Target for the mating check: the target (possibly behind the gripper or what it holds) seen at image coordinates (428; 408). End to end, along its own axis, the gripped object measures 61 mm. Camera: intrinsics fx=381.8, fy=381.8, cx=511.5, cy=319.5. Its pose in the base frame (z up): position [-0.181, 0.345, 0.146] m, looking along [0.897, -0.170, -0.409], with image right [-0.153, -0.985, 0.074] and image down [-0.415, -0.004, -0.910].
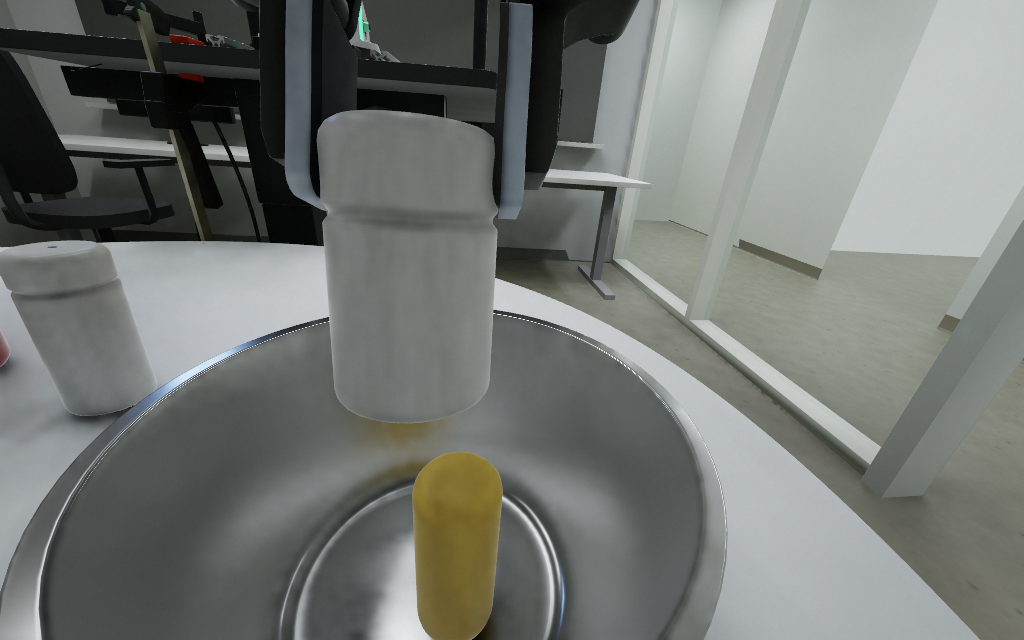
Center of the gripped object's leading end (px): [415, 388]
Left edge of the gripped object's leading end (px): [338, 392]
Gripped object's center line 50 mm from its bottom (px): [413, 177]
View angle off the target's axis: 53 deg
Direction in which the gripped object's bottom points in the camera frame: [-0.06, 0.96, 0.28]
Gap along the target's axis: 12 mm
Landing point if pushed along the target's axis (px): [417, 424]
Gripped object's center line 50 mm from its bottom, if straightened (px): [408, 177]
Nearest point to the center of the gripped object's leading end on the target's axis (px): [427, 373]
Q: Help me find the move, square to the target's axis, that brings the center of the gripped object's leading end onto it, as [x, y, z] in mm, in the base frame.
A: [6.6, -2.6, 0.0]
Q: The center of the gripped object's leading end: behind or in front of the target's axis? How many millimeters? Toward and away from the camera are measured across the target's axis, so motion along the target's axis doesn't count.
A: In front, 6 mm
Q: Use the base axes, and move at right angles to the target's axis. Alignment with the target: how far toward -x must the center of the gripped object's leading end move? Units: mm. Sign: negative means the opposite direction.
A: -7
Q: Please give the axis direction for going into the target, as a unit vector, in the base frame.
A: [0.00, 0.00, -1.00]
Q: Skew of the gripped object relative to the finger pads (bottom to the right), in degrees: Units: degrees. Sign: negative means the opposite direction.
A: 0
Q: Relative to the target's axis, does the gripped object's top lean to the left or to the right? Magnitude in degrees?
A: Right, 1 deg
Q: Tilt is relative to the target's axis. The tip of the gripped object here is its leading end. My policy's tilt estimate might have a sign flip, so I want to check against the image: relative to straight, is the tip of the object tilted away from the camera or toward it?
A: The tip is tilted toward the camera.
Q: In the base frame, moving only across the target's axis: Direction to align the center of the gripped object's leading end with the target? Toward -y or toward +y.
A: -y
